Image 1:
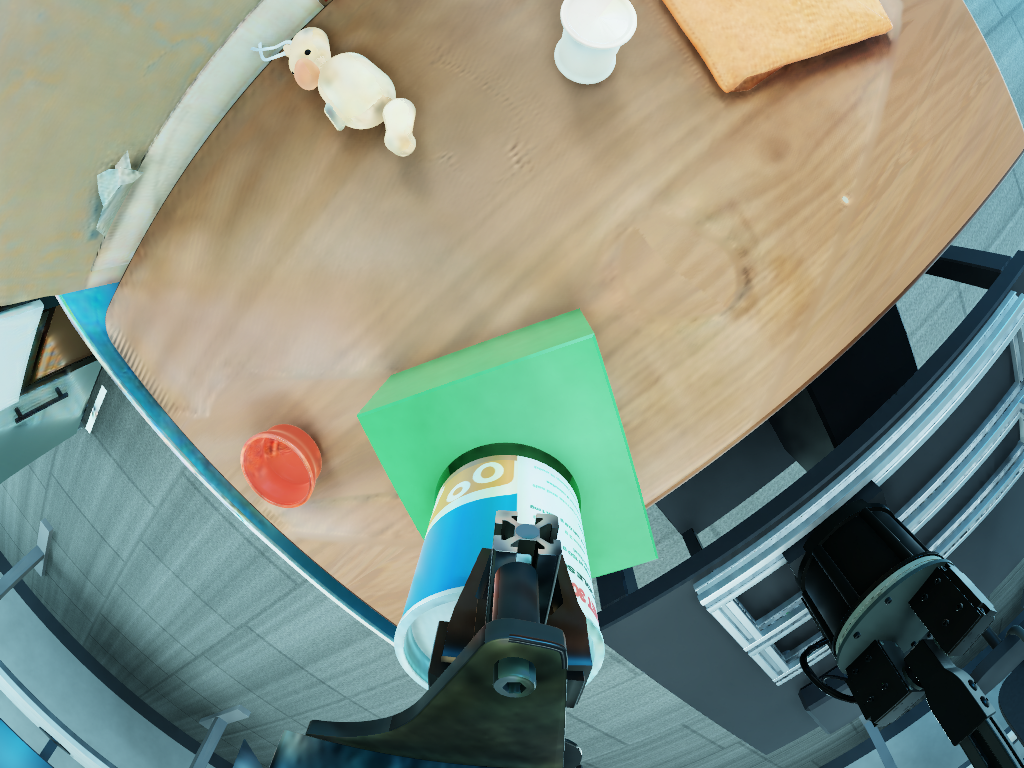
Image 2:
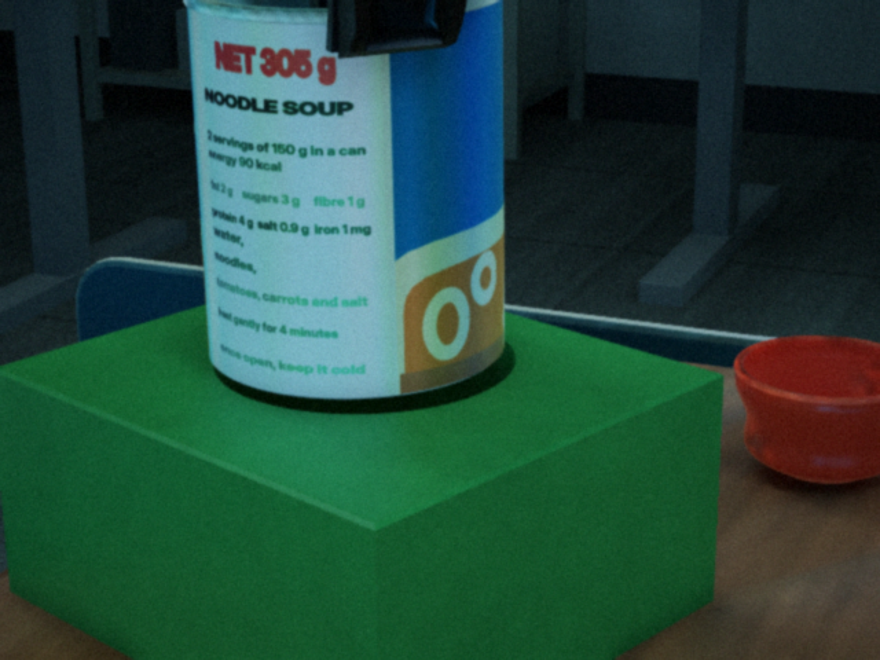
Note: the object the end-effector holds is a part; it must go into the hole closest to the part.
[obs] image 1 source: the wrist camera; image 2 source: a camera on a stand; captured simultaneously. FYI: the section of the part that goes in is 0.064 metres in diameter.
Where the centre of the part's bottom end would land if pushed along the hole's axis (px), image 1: (507, 515)
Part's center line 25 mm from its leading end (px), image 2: (353, 235)
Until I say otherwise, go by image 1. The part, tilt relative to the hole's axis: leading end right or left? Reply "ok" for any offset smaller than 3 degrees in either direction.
ok
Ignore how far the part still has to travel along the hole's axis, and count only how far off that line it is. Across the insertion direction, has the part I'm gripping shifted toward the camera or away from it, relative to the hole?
It has shifted away from the camera.
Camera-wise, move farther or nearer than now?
Nearer
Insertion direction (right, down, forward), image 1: [0.04, -0.33, 0.94]
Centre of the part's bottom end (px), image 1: (507, 517)
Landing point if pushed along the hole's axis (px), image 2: (357, 352)
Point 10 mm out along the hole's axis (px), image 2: (364, 314)
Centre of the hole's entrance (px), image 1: (507, 507)
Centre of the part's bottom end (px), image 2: (357, 345)
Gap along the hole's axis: 1.5 mm
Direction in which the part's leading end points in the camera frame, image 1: [0.02, -0.33, 0.94]
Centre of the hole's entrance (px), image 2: (364, 358)
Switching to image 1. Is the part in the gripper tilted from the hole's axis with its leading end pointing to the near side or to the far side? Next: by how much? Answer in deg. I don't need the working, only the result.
0 degrees
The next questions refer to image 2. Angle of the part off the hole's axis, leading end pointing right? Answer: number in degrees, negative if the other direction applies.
1
